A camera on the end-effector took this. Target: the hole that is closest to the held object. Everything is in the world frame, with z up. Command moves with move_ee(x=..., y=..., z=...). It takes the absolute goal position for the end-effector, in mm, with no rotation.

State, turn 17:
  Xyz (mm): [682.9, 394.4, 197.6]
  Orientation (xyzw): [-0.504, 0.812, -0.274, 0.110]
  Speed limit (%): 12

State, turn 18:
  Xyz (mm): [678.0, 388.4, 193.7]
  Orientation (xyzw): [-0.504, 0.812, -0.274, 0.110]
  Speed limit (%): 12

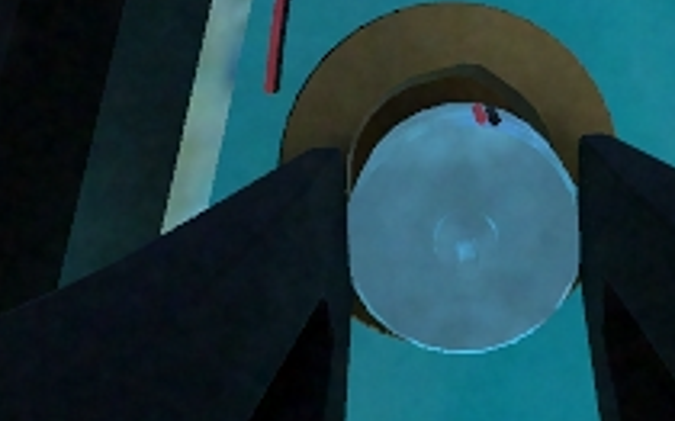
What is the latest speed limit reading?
12%
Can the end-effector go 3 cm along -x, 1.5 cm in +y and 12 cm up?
move_ee(x=648.0, y=403.4, z=313.7)
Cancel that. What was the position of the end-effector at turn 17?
[682.9, 394.4, 197.6]
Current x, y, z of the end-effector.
[678.0, 388.4, 193.7]
